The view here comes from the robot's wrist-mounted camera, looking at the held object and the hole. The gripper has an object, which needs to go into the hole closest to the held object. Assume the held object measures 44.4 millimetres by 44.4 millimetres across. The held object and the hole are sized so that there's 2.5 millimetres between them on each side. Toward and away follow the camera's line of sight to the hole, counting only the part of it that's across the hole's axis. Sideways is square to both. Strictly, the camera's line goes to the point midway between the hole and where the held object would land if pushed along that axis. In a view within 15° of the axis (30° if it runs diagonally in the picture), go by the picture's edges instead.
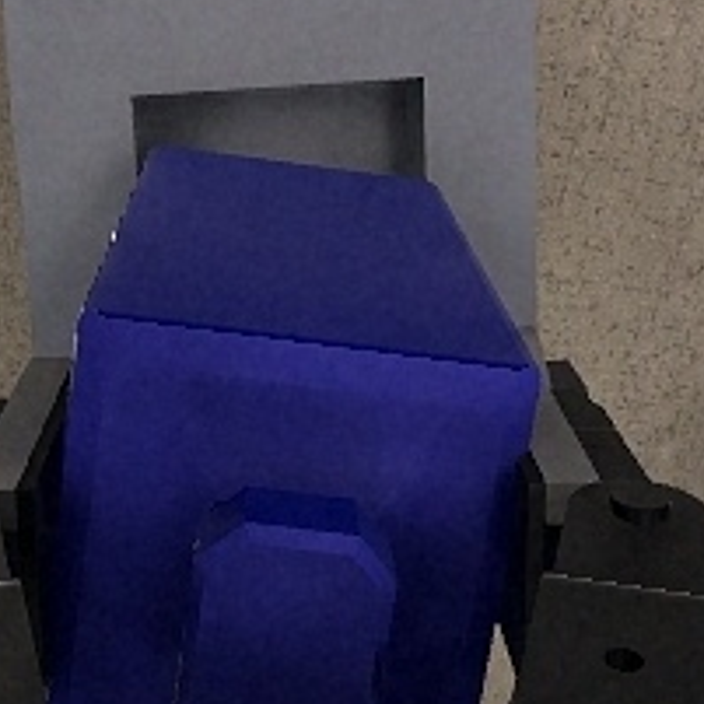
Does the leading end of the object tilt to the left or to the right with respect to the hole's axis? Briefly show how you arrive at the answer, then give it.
Leading end at (275, 299)
50 mm back along its center line: (278, 435)
If it were straight, that would be at (323, 433)
The difference has a component of 41.8 px to the left
At about 8.5 px/mm, that's 41.8 / 8.5 = 4.9 mm
Its back end leans asin(4.9 / 50) = 6° that way, so its leading end points to the right
Final answer: Right
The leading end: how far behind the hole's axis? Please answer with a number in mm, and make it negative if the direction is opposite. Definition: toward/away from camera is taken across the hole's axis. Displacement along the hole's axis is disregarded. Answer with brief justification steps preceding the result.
Leading end at (275, 299), hole at (285, 228)
Gap along the axis ≈ 20.7 mm
Pushed straight in, it lands at (261, 261)
Its miss has a component of 21.4 px away from the viewer
Scale that way ≈ 5.6 px/mm
Offset = 21.4 / 5.6 = 3.8 mm
Final answer: 3.8
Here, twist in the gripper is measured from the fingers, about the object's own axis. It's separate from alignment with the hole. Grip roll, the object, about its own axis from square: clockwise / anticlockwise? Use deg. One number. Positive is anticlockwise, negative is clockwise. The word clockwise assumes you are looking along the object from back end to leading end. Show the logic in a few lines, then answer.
Across its leading end, its midline runs from (133, 281) to (415, 318)
Square in the fingers, that would run from (132, 302) to (417, 297)
So it's rolled about 9° clockwise
Final answer: -9
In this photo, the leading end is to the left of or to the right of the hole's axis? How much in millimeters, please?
Left, 5.9 mm
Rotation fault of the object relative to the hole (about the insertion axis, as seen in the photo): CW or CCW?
CW
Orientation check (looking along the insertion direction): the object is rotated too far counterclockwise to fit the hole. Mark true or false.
False
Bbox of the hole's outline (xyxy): [129, 75, 431, 378]
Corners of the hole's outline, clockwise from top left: (129, 95), (424, 75), (431, 352), (150, 378)
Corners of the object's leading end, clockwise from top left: (150, 142), (439, 181), (393, 449), (117, 414)
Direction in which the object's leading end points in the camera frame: [-0.01, -0.20, 0.98]
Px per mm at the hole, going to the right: 5.9
